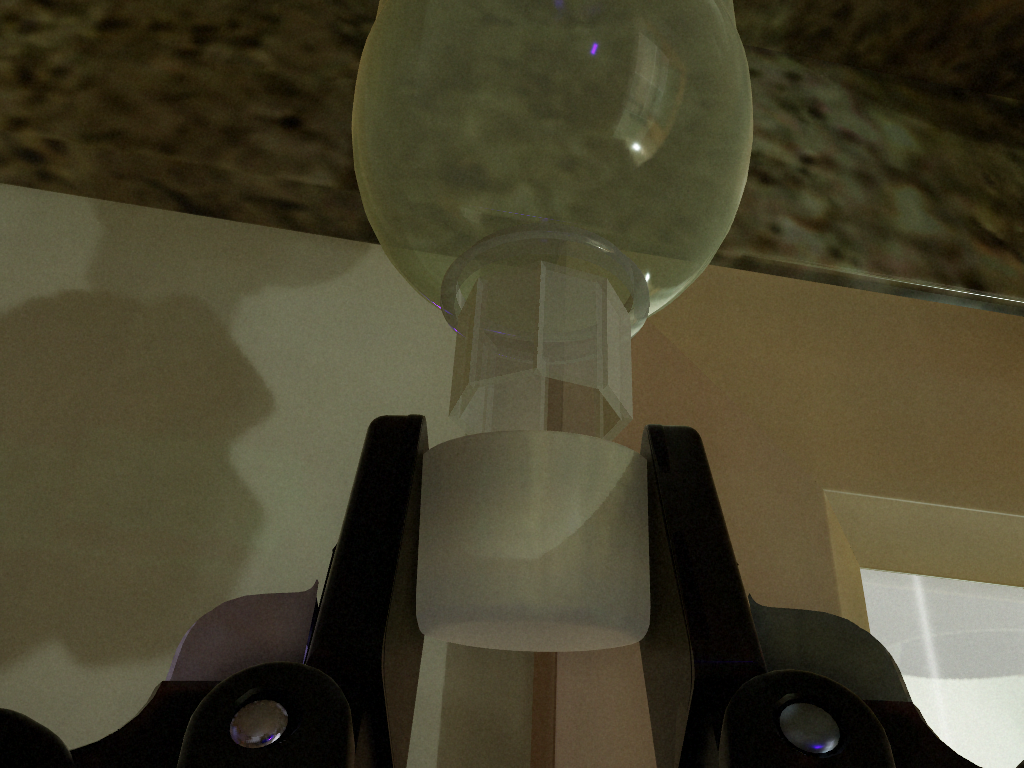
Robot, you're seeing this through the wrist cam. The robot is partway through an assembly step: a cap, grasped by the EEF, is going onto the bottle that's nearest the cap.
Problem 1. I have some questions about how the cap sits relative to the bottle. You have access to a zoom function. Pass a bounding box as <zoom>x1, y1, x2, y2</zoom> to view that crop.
<zoom>320, 290, 760, 730</zoom>
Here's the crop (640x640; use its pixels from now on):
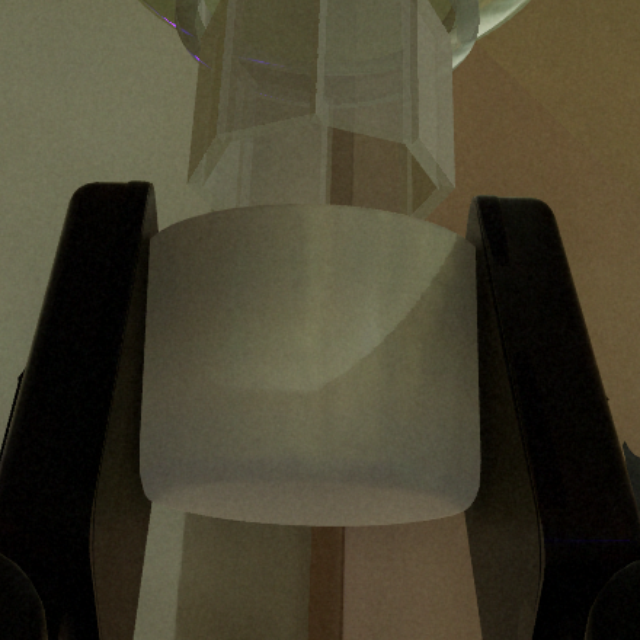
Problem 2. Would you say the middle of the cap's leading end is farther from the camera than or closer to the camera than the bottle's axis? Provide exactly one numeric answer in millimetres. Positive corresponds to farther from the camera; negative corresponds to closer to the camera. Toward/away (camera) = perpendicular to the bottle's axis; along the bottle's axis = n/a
-0.1
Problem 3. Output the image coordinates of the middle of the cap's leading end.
(312, 263)
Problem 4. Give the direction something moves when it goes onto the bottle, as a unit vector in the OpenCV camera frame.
[0.05, -0.85, 0.53]
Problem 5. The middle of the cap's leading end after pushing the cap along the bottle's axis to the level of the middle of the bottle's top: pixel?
(315, 185)
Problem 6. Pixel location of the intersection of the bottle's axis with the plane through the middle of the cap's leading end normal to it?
(316, 264)
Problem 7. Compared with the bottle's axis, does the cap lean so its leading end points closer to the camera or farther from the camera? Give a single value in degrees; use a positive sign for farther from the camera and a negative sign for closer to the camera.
-8
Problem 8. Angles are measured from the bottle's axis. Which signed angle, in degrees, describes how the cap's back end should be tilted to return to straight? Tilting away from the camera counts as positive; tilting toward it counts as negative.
-8°
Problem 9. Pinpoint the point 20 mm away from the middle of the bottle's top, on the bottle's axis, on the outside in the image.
(311, 411)
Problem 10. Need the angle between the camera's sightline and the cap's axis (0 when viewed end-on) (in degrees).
71°
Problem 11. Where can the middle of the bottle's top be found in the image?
(319, 186)
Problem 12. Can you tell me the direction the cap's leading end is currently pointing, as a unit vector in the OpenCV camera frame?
[0.04, -0.91, 0.41]
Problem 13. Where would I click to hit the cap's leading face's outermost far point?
(310, 312)
